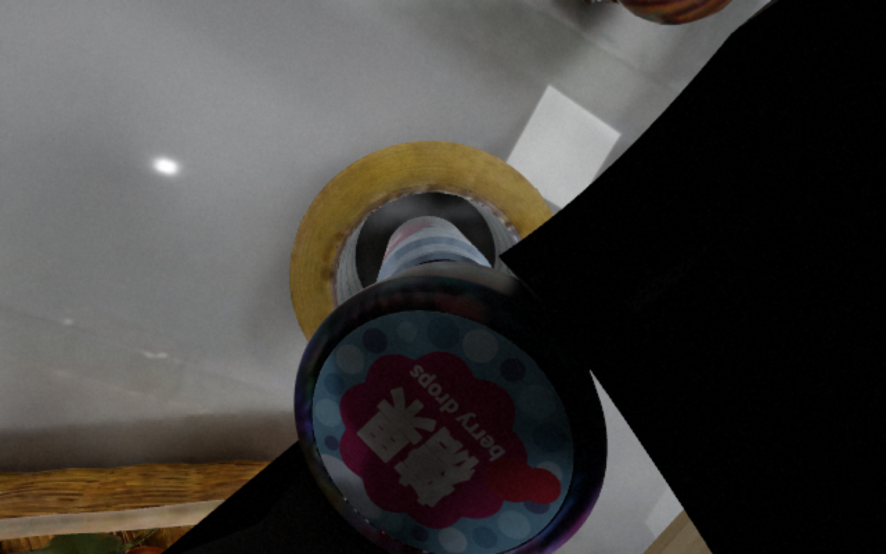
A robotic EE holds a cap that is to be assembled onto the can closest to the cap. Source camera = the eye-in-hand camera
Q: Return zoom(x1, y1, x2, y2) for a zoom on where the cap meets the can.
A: zoom(250, 174, 630, 554)
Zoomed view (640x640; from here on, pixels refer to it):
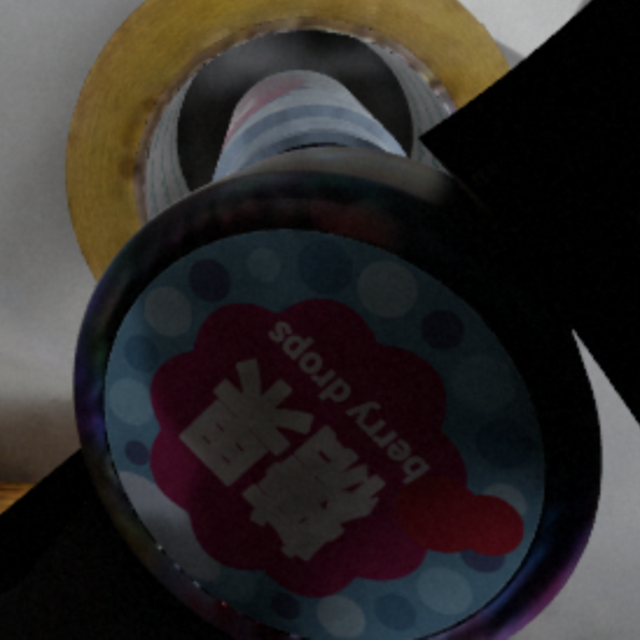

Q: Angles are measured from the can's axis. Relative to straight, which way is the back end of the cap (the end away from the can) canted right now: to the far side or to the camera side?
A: Camera side

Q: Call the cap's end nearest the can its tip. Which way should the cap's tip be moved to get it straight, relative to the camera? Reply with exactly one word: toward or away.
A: toward

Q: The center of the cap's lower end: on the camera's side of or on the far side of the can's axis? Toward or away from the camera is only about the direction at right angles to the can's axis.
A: camera's side

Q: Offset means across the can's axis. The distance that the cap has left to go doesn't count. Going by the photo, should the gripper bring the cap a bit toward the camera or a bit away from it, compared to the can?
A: A bit away from the camera, 2.9 mm.

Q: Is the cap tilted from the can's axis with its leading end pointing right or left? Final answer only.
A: right
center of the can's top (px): (321, 235)
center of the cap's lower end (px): (344, 353)
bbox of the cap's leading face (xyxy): [154, 145, 568, 540]
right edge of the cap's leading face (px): (568, 332)
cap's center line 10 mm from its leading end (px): (323, 402)
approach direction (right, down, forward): [-0.10, -0.30, 0.95]
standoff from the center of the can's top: 40.8 mm
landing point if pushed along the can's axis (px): (314, 221)
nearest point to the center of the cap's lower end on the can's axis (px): (354, 373)
